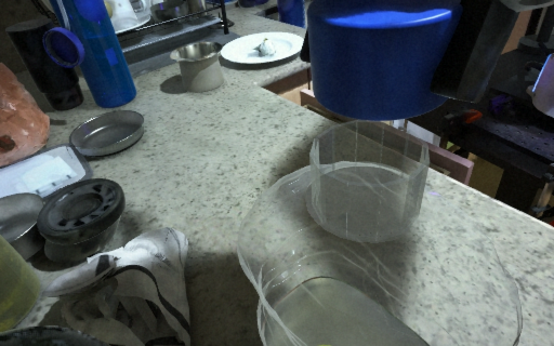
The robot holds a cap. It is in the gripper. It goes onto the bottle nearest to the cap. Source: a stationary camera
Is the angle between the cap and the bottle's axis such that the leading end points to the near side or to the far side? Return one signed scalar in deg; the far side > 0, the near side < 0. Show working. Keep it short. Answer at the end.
Leading end at (379, 86)
20 mm back along its center line: (383, 21)
If it were straight, that would be at (385, 20)
The difference has a component of 0.8 px to the near side
At about 1.1 px/mm, that's 0.8 / 1.1 = 0.7 mm
Its top leans asin(0.7 / 20) = 2° that way, so its leading end points to the far side
Answer: 2

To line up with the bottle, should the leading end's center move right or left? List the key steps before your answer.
Leading end at (379, 86), bottle at (368, 149)
Gap along the axis ≈ 14.6 mm
Pushed straight on, it lands at (376, 126)
Its miss has a component of 7.0 px right
Scale that way ≈ 3.17 px/mm
Offset = 7.0 / 3.17 = 2.2 mm
Answer: Left

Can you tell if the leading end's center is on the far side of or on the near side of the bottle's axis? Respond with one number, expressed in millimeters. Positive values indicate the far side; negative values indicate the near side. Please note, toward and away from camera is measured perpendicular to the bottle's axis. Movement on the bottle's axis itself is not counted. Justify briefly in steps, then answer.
Leading end at (379, 86), bottle at (368, 149)
Gap along the axis ≈ 14.6 mm
Pushed straight on, it lands at (376, 126)
Its miss has a component of 22.9 px to the far side
Scale that way ≈ 1.69 px/mm
Offset = 22.9 / 1.69 = 13.6 mm
Answer: 13.6

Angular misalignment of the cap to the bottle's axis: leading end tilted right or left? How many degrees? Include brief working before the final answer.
Leading end at (379, 86)
20 mm back along its center line: (383, 21)
If it were straight, that would be at (385, 20)
The difference has a component of 2.2 px left
At about 3.73 px/mm, that's 2.2 / 3.73 = 0.6 mm
Its top leans asin(0.6 / 20) = 2° that way, so its leading end points right
Answer: Right, 2°
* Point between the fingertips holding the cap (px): (378, 83)
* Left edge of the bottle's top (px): (310, 146)
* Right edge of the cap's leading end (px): (453, 85)
